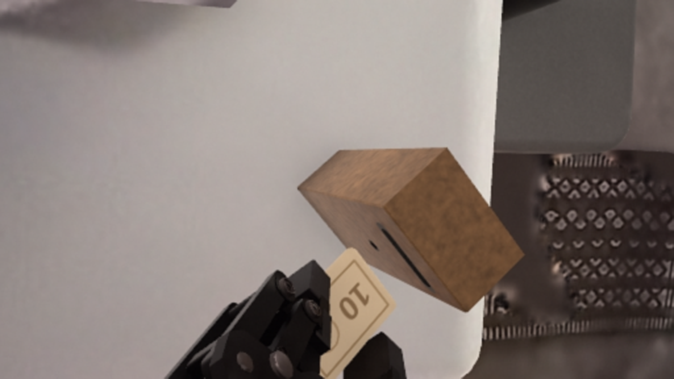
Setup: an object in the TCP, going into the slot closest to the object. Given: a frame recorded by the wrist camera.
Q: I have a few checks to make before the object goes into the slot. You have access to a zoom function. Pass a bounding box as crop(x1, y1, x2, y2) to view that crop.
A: crop(320, 180, 500, 360)
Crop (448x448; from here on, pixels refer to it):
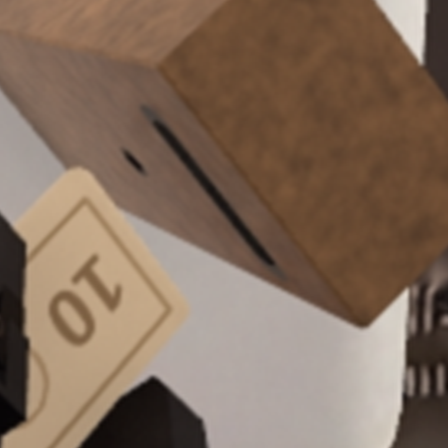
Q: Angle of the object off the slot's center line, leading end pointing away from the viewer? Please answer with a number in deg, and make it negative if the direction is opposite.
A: +16
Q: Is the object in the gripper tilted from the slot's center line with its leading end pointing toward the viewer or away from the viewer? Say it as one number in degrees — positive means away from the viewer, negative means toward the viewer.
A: +16
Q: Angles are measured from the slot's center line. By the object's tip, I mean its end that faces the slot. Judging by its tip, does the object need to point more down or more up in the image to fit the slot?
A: down
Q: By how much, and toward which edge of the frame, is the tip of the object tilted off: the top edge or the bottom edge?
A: 4° toward the top edge
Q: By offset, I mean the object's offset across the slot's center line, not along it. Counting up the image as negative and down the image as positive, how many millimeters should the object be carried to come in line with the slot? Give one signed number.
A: +3.2 mm
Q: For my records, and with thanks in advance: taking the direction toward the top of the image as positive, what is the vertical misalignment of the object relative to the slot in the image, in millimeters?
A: +3.2 mm
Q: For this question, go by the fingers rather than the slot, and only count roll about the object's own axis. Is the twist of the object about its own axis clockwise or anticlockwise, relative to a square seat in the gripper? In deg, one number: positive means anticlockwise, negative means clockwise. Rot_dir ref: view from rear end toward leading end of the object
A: +2
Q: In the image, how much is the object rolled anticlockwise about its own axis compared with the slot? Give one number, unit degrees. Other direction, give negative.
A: +1
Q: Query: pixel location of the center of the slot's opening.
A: (214, 194)
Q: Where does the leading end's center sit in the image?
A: (134, 236)
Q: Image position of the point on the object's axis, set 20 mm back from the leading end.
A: (37, 343)
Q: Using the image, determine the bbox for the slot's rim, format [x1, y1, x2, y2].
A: [153, 120, 274, 266]
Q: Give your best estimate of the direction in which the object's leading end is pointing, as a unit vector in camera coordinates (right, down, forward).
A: [0.64, -0.60, 0.47]
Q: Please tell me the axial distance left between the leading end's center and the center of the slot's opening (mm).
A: 11.9 mm
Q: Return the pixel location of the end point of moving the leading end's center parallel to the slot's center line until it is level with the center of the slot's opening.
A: (198, 176)
